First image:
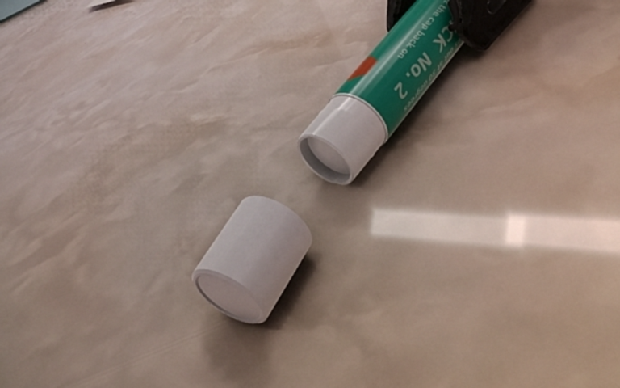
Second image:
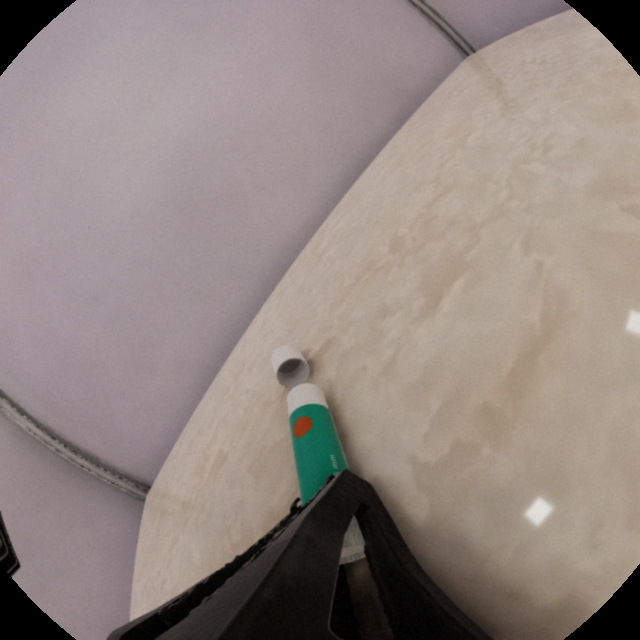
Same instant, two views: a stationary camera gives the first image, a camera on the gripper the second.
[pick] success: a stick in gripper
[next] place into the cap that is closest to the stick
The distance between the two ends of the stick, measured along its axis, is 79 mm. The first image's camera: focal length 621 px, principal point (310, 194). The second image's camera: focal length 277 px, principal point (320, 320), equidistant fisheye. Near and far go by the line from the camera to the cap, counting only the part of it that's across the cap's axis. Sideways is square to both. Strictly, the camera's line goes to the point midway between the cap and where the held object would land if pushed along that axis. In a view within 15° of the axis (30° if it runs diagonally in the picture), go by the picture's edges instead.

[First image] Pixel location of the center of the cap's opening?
(275, 224)

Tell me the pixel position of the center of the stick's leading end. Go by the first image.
(324, 161)

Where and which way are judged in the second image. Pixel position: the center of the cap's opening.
(293, 373)

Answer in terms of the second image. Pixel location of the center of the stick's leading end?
(305, 397)

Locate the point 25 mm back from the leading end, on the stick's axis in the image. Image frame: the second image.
(313, 434)

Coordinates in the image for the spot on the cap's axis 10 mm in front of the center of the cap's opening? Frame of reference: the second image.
(297, 381)

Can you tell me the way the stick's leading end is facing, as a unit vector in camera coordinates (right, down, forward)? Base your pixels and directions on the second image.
[-0.18, -0.39, 0.90]

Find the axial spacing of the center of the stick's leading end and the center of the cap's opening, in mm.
24

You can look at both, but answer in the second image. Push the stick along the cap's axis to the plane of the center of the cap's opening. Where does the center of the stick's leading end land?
(294, 376)

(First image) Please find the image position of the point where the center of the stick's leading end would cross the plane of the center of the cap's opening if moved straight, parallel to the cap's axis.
(281, 229)

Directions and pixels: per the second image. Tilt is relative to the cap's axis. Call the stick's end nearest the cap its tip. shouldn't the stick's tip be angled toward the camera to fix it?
no

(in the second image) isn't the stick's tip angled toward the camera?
yes

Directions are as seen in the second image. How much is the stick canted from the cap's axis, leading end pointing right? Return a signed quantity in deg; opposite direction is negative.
9

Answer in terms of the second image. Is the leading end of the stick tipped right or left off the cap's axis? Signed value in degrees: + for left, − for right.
-9

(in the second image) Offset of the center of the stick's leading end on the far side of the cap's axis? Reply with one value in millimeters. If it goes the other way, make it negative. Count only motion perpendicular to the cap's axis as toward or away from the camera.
2

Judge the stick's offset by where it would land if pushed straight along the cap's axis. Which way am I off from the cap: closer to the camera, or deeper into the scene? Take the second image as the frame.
Deeper into the scene.
